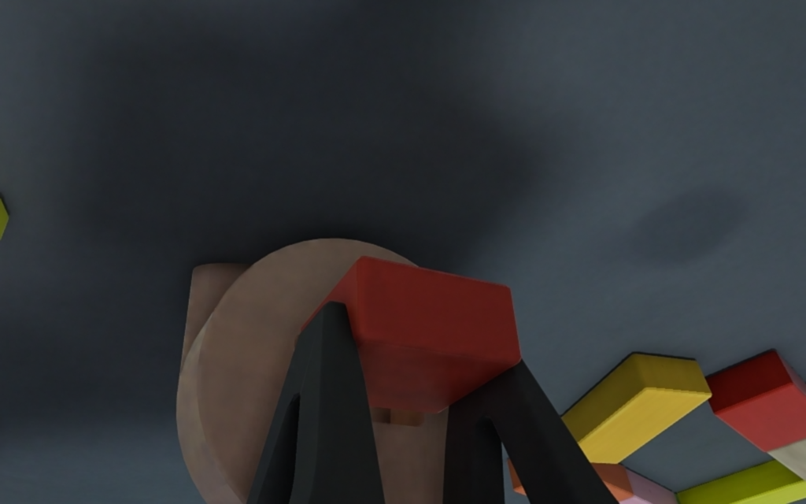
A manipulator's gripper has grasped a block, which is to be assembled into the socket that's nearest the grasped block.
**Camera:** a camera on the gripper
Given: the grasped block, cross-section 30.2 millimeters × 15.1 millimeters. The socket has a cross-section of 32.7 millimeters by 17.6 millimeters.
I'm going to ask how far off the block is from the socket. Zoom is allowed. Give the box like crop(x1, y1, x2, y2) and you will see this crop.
crop(180, 194, 490, 504)
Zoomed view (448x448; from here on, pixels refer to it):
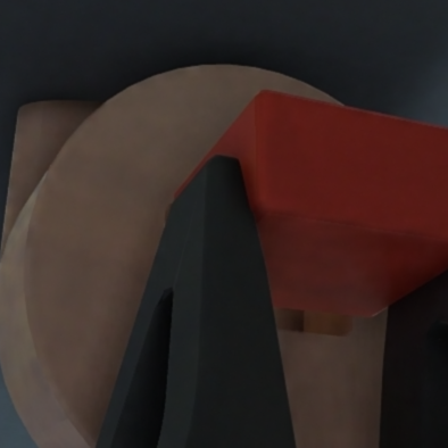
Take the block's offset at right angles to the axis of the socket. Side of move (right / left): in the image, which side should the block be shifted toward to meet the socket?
Right
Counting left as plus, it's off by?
5.7 mm
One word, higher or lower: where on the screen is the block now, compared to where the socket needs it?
lower
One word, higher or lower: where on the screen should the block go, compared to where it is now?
higher
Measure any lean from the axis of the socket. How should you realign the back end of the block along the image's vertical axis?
Tilt it down
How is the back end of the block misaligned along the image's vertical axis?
Tilted up
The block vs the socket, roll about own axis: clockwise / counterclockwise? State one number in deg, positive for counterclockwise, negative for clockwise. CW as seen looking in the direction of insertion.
+1
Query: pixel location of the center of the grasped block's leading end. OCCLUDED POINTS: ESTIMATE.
(273, 257)
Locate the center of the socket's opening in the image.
(260, 270)
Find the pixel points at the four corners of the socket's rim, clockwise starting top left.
(166, 201), (351, 232), (352, 337), (156, 314)
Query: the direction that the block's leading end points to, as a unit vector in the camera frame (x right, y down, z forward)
[-0.45, 0.49, 0.75]
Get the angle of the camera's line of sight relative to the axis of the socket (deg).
28
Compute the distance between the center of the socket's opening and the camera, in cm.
15.2 cm
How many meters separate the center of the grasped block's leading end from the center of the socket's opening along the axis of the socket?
0.0178 m
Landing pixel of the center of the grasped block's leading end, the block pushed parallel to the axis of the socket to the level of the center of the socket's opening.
(226, 287)
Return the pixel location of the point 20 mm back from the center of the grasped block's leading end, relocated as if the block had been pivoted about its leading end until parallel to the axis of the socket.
(341, 214)
